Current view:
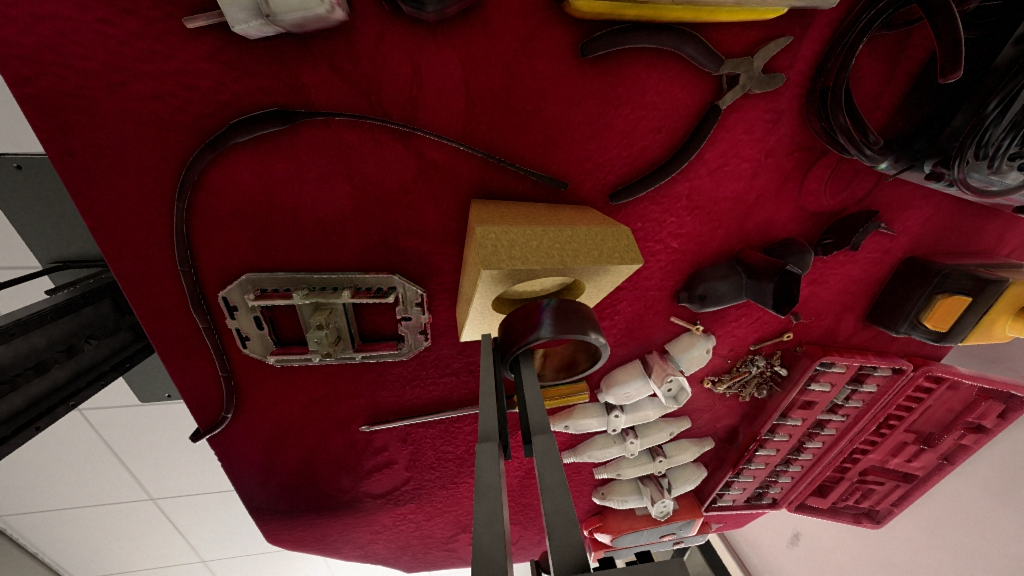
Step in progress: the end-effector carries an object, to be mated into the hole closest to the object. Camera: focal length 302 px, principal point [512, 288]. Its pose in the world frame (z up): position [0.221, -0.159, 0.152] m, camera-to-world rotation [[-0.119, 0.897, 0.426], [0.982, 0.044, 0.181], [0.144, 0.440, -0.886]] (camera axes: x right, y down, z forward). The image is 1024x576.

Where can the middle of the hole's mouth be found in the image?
[538, 298]

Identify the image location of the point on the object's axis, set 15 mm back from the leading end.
[554, 358]

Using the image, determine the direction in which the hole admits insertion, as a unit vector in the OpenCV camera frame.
[-0.18, -0.89, 0.42]

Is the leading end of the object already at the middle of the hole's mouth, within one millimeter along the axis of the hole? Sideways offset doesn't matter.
no

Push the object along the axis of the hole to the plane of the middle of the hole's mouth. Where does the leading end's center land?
[539, 294]

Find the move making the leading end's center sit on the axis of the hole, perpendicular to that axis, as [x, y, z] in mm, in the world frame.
[3.6, 1.1, -2.9]

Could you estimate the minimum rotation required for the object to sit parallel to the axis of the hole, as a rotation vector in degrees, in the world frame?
[-6, 15, 2]

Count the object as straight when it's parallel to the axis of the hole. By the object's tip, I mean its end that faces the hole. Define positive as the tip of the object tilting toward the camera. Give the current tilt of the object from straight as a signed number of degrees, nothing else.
-16.8

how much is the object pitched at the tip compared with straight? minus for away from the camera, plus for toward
-16.8°

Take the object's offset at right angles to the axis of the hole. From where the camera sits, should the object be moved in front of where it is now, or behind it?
behind

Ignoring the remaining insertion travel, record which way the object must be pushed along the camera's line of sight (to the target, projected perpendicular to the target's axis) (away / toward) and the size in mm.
Away, 4.7 mm
